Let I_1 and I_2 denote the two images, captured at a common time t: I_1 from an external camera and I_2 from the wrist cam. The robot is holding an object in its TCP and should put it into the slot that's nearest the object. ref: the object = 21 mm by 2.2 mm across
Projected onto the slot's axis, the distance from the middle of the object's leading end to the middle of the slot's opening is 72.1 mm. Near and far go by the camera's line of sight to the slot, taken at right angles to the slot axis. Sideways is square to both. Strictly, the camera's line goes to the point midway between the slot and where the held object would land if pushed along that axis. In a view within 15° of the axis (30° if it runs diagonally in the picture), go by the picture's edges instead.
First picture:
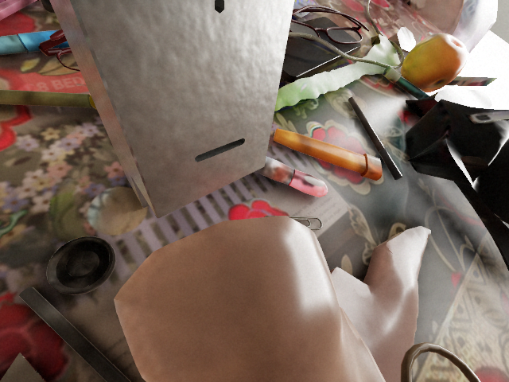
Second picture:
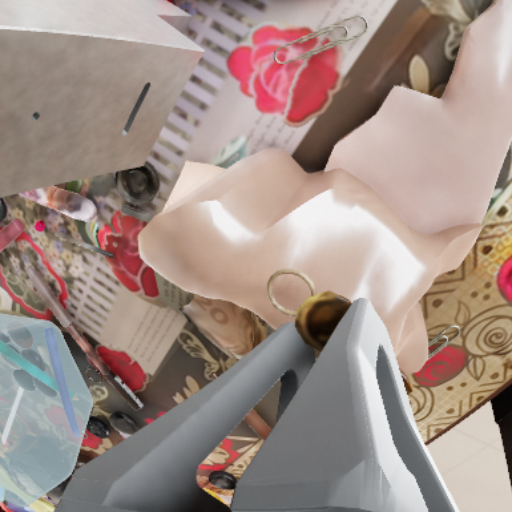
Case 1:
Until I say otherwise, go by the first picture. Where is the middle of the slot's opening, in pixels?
[221, 149]

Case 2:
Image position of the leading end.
[406, 352]

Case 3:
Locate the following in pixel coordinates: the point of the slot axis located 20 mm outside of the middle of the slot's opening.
[255, 182]

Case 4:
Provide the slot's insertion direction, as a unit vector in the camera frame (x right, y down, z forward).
[-0.63, -0.62, 0.47]

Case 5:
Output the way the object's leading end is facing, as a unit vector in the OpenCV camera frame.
[-0.61, -0.67, 0.42]

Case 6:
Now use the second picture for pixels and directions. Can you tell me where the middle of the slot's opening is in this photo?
[135, 109]

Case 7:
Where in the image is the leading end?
[271, 275]

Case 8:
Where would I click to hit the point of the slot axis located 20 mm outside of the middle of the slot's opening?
[172, 143]

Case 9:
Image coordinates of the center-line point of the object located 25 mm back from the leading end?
[336, 330]

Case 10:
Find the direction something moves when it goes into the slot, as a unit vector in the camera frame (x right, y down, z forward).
[-0.74, -0.65, 0.16]

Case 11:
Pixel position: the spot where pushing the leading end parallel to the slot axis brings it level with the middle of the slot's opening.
[117, 129]

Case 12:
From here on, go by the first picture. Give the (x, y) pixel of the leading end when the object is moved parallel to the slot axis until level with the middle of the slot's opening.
[201, 145]

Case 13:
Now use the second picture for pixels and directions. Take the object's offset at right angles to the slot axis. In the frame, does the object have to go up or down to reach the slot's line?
It has to go up in the frame.

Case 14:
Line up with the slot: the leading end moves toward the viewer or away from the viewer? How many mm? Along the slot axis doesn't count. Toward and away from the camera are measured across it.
0.2 mm away

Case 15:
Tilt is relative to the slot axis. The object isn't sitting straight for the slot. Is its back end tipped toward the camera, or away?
Away

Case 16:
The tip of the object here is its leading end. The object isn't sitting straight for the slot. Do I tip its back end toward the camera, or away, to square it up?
Toward
